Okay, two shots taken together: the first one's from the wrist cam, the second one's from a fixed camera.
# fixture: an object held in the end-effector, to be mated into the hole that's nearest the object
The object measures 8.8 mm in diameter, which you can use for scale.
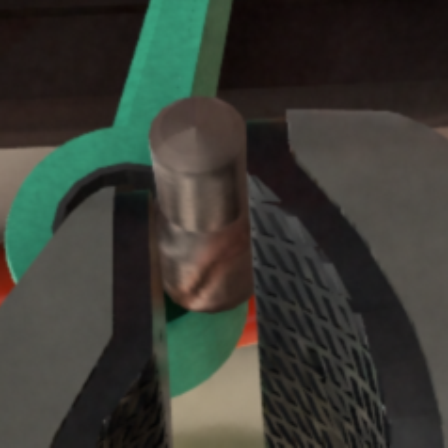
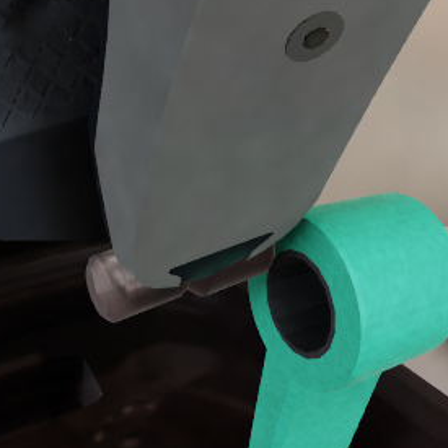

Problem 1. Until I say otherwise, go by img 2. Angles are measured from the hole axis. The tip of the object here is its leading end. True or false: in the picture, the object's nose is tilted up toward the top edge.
True
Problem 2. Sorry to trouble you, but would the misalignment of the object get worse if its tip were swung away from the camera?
No
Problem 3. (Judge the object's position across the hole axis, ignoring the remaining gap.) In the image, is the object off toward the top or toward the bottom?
Top
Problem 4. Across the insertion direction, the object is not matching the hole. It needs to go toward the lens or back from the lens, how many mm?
Toward the lens, 3.3 mm.
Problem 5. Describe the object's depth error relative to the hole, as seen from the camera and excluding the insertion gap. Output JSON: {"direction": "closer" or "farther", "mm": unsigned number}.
{"direction": "farther", "mm": 3.3}
